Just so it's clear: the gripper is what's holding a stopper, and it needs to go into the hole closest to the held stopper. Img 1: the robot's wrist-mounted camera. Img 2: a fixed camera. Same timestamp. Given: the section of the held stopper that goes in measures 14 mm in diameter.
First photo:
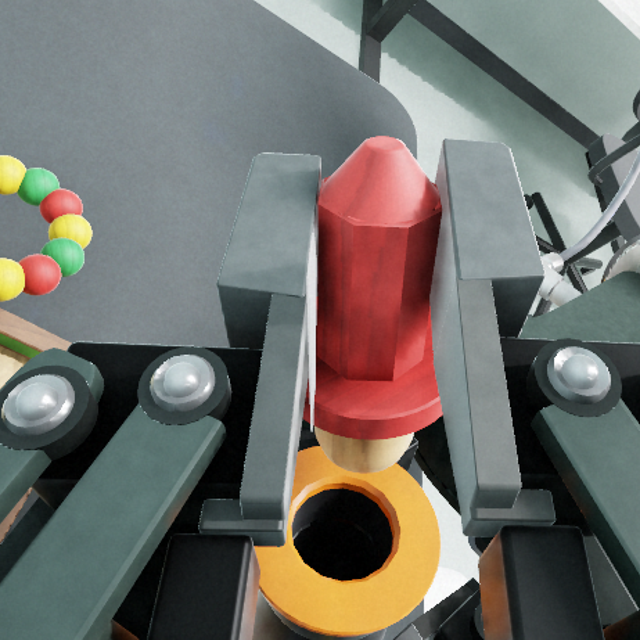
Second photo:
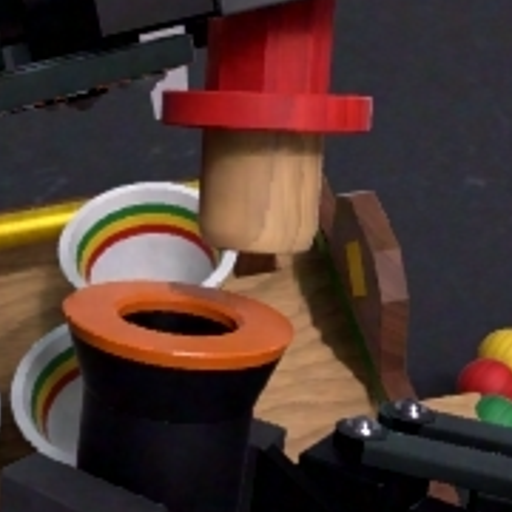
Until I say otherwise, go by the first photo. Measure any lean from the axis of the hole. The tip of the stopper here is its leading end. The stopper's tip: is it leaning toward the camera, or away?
away

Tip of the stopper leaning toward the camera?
No

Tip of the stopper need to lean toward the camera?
Yes

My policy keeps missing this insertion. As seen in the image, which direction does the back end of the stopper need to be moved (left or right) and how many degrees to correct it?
Right, 7 degrees

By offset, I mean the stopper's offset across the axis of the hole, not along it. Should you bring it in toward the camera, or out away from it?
In toward the camera

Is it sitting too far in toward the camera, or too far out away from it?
Too far out away from it

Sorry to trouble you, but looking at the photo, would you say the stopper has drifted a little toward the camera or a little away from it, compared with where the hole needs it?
away
